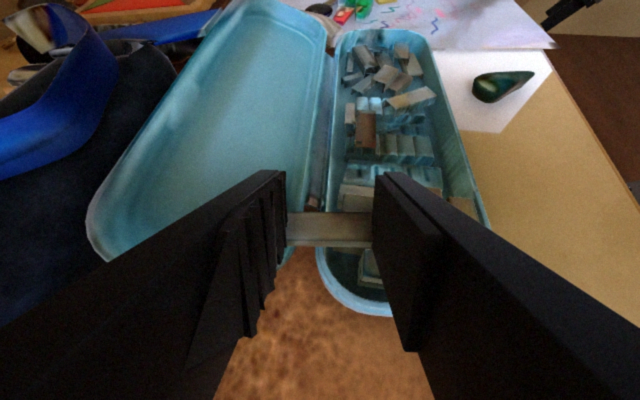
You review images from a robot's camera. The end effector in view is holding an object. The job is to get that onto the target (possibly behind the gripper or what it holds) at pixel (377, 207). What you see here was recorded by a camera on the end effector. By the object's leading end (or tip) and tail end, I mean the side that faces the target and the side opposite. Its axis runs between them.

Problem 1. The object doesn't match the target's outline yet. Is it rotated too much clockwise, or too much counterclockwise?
It's rotated too much counterclockwise.

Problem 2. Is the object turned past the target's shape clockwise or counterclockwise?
counterclockwise

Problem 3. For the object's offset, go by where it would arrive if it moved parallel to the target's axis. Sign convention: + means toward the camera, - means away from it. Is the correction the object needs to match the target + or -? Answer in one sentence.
The correction is -.

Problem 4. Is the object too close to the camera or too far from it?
Too close

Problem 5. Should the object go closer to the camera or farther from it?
Farther

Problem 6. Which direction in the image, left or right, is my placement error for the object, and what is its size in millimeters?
Left, 17.7 mm

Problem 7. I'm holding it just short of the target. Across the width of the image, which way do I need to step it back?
To the right.

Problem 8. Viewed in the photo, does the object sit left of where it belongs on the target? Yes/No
Yes
